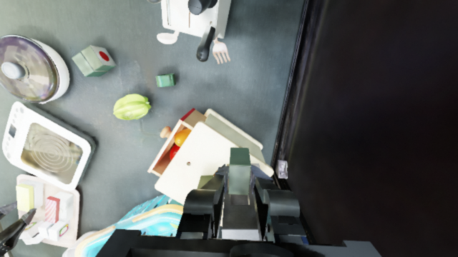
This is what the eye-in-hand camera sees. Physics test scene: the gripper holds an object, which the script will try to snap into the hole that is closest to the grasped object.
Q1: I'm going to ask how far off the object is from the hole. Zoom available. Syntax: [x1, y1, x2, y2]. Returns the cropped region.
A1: [180, 130, 280, 230]
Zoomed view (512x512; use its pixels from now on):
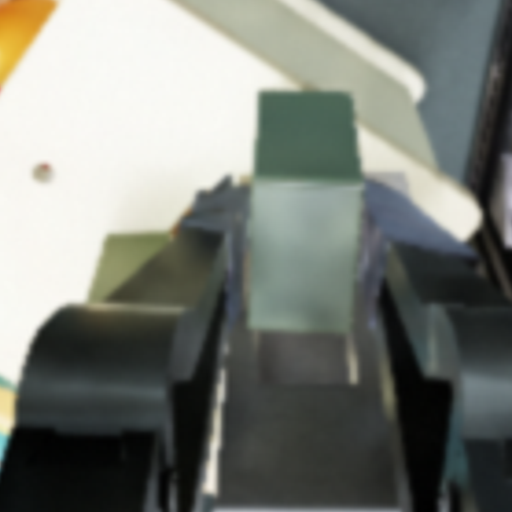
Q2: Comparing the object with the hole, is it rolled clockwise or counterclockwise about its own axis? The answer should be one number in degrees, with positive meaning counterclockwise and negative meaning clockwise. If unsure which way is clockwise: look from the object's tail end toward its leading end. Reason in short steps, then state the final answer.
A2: Across its leading end, its midline runs from x=251, y=271 to x=346, y=276
Matched to the hole, that would run from x=251, y=272 to x=346, y=275
So it's rolled about 1° clockwise
So: -1
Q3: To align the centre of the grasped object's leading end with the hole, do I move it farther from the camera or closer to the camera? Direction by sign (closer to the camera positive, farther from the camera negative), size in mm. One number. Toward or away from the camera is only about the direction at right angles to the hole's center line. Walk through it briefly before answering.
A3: Leading end at x=299, y=273, hole at x=302, y=323
Gap along the axis ≈ 19.0 mm
Pushed straight in, it lands at x=300, y=343
Its miss has a component of 20.2 px closer to the camera
Scale that way ≈ 2.92 px/mm
Offset = 20.2 / 2.92 = 6.9 mm
So: -6.9
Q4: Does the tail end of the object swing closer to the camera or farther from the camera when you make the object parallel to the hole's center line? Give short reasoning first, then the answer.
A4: Leading end at x=299, y=273
30 mm back along its center line: x=305, y=159
If it were straight, that would be at x=296, y=154
The difference has a component of 4.6 px closer to the camera
At about 2.32 px/mm, that's 4.6 / 2.32 = 2.0 mm
Its tail end leans asin(2.0 / 30) = 4° that way, so its leading end points farther from the camera
So: Farther
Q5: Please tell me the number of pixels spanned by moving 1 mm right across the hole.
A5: 4.2
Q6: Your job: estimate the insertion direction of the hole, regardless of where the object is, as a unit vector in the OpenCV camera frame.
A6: [0.03, 0.95, 0.31]
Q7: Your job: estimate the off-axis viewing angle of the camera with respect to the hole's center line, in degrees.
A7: 51°
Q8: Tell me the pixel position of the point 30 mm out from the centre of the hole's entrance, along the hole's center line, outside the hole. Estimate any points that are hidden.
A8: x=300, y=214
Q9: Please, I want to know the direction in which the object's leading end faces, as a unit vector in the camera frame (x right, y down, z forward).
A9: [-0.02, 0.93, 0.38]
